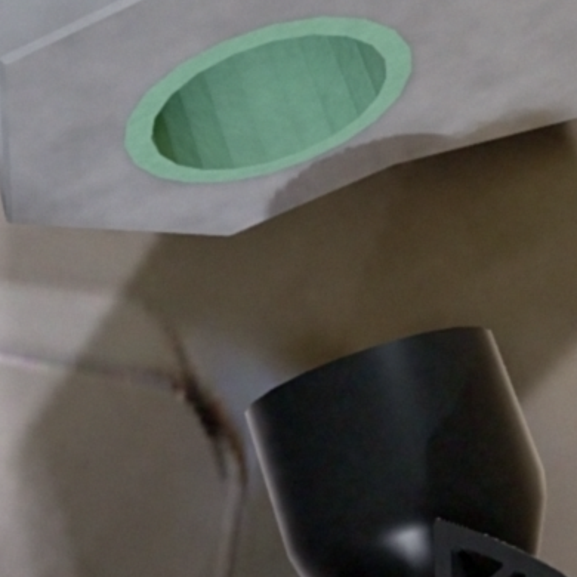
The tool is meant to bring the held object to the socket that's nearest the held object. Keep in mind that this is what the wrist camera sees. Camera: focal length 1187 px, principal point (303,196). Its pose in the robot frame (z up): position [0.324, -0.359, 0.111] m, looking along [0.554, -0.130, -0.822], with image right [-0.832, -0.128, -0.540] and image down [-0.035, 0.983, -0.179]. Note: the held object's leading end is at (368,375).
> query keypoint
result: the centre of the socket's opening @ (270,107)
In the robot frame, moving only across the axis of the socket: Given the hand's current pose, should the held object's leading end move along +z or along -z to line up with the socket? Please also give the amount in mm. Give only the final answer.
3 mm +z

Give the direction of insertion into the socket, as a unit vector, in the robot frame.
[0.50, -0.87, 0.00]

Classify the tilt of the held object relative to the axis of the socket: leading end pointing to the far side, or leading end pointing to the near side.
Near side

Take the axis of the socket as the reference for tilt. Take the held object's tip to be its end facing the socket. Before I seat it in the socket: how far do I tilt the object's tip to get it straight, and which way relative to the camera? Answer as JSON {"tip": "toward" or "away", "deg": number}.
{"tip": "away", "deg": 3}

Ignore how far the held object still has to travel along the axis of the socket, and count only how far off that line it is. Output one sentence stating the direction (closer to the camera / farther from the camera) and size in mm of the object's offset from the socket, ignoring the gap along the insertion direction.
The object is 3 mm farther from the camera.

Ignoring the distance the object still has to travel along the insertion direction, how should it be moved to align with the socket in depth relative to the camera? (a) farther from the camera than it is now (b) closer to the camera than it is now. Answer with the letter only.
b

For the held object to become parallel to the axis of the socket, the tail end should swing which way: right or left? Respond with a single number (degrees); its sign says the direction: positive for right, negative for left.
1

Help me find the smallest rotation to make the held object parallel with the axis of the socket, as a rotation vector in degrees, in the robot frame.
[2, 1, 2]
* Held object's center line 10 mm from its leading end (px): (401,470)
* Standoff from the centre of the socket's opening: 31 mm
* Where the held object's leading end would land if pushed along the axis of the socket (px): (278,119)
